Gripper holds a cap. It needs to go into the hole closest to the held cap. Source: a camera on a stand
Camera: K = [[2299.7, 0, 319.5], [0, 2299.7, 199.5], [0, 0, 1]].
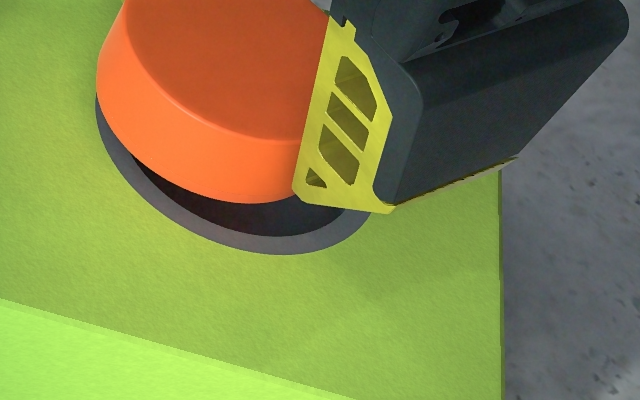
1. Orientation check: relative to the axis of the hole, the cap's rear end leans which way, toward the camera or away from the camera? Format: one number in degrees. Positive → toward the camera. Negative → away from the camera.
-1

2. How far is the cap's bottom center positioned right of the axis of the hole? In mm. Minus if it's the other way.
-7.3

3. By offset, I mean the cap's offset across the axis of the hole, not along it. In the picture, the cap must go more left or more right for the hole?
More right

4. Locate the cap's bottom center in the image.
[213, 110]

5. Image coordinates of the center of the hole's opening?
[240, 137]

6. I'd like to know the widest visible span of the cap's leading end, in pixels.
247 px

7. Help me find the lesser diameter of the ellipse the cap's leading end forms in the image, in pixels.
160 px

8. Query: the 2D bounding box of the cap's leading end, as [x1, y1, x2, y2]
[95, 23, 327, 204]

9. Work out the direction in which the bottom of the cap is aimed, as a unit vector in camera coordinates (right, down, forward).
[-0.37, 0.65, 0.66]

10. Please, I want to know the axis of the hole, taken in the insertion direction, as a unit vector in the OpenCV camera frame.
[-0.36, 0.64, 0.67]

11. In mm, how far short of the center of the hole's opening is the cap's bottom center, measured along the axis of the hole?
3.0 mm

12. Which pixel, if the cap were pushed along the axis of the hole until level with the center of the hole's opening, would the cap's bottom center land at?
[208, 120]

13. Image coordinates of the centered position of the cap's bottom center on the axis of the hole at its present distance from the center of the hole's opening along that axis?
[245, 127]
